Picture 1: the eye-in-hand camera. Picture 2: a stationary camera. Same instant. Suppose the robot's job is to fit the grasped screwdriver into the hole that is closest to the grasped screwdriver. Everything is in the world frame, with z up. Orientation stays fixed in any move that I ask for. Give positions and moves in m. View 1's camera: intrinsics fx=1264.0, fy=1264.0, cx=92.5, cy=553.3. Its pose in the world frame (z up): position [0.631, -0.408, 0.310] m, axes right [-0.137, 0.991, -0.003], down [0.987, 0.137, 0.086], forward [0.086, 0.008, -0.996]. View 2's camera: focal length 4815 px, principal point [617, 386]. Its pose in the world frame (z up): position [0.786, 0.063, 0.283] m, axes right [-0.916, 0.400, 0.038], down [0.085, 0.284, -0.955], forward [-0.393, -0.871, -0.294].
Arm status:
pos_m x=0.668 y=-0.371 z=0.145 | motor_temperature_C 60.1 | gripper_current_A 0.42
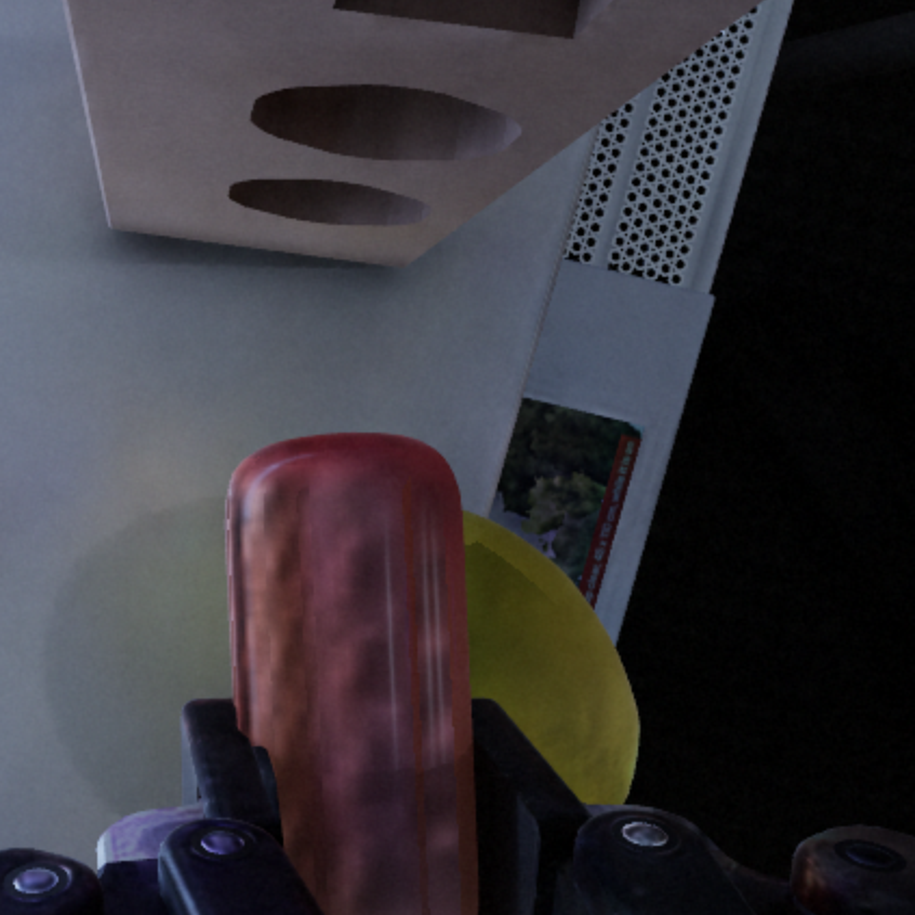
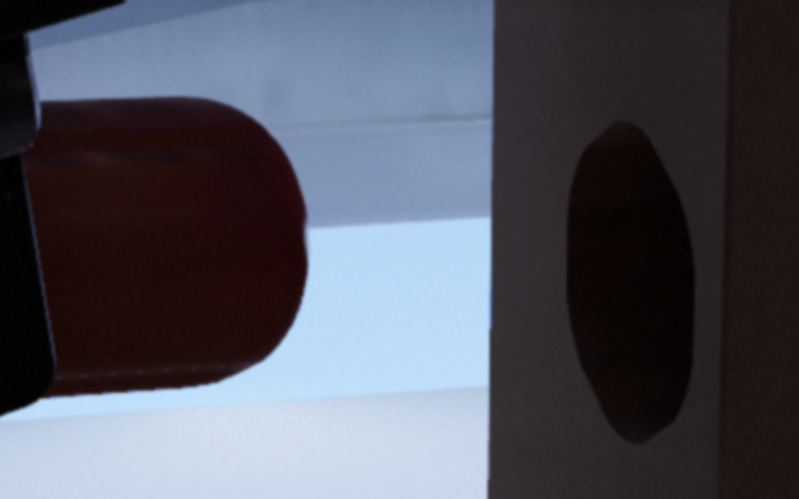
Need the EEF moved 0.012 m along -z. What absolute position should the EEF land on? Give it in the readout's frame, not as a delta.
x=0.668 y=-0.371 z=0.133
